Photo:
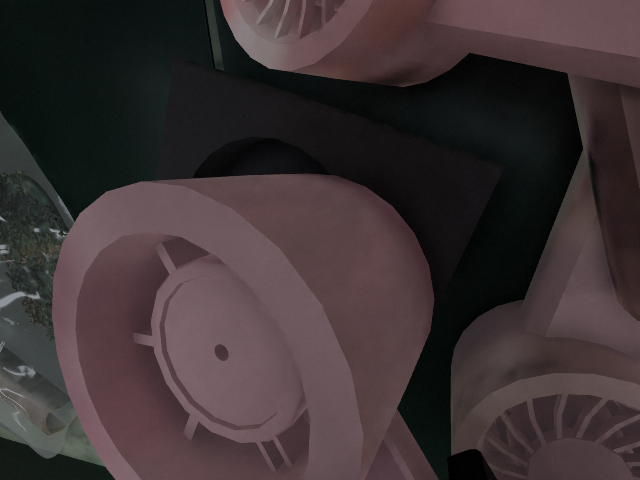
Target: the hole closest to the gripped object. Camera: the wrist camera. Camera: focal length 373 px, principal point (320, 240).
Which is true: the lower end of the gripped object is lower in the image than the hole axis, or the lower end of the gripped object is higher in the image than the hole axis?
lower

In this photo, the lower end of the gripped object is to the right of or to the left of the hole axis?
right

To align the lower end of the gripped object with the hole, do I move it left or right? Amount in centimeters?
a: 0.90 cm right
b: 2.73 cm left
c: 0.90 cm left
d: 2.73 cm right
b

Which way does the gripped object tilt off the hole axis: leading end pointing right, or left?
right

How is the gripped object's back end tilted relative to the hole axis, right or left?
left

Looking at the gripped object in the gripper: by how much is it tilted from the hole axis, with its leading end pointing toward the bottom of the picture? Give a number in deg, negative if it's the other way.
+3

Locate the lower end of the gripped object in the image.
(316, 289)

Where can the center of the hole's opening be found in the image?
(262, 235)

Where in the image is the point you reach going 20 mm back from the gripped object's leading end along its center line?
(274, 317)

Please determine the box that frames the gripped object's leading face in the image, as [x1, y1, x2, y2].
[227, 173, 434, 395]

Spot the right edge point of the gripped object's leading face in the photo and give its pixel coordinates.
(434, 311)

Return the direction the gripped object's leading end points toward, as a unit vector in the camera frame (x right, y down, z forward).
[0.45, -0.19, 0.88]

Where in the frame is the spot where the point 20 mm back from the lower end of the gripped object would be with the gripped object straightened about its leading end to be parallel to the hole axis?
(284, 323)
